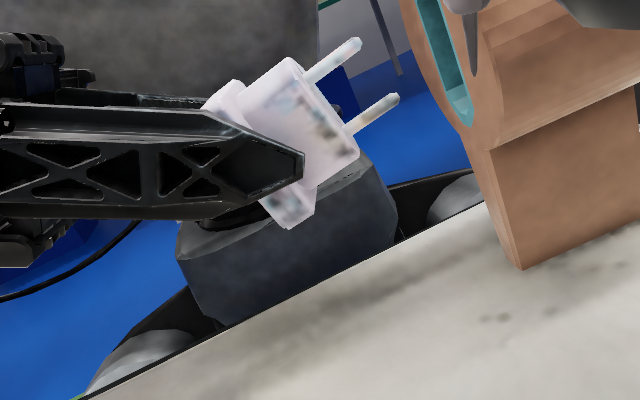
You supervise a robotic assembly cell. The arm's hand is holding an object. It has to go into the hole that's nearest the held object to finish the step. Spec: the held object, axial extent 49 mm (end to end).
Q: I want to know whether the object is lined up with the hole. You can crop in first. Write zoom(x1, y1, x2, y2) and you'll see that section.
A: zoom(190, 0, 570, 380)
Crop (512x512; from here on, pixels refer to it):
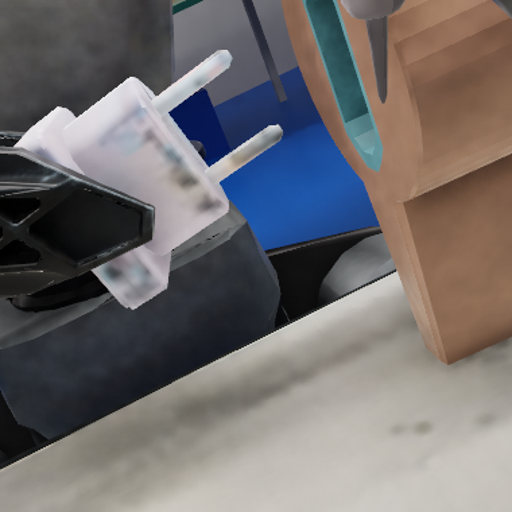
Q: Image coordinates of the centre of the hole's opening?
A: (340, 68)
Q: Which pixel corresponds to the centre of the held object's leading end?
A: (256, 92)
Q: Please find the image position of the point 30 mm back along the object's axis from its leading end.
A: (142, 174)
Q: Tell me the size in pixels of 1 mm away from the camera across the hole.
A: 1.6
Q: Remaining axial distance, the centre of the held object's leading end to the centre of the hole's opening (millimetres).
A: 15 mm
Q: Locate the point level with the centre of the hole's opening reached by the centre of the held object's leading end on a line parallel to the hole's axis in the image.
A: (323, 61)
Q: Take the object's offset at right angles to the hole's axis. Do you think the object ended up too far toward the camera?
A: No
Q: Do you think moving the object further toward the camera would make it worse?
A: No
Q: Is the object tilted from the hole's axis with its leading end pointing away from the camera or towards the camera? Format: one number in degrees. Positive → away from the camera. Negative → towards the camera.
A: -15
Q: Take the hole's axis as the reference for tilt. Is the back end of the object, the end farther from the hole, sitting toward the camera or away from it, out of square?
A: Away from it
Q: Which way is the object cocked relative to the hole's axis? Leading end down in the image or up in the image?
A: Up
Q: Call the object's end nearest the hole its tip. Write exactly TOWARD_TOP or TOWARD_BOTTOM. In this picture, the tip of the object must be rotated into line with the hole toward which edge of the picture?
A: TOWARD_BOTTOM
